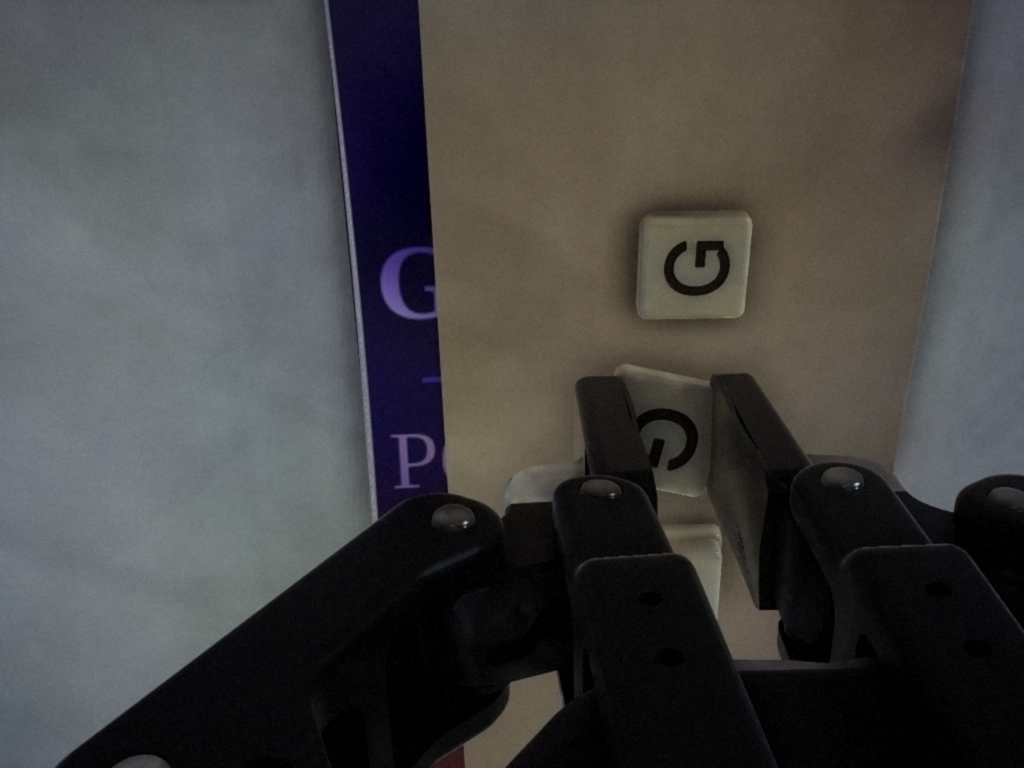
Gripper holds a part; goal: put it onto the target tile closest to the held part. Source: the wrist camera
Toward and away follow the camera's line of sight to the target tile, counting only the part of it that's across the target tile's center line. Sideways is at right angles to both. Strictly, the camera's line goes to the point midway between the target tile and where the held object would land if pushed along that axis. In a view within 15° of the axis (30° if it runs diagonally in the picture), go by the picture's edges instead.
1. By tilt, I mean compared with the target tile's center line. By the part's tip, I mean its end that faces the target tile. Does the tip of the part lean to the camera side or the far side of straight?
It leans to the far side, by 9°.
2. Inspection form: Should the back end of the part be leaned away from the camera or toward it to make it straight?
The back end should be leaned 9° away from the camera.
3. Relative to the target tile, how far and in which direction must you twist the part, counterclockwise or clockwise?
Twist it 14° counterclockwise.
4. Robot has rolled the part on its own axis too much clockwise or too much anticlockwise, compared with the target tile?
clockwise
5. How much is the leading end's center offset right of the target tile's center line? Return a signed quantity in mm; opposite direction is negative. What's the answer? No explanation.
-15
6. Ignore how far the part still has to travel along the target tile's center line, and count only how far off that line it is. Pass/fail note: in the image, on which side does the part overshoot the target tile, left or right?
Left
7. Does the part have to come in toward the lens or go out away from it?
in
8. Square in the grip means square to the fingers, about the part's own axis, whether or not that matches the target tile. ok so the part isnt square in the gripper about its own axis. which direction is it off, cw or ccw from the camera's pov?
cw
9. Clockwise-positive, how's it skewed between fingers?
+14°
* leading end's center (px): (657, 426)
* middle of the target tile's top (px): (695, 270)
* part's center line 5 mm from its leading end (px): (662, 436)
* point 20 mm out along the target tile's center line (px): (716, 315)
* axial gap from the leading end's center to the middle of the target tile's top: 19 mm
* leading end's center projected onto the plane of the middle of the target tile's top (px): (643, 375)
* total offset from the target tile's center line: 22 mm
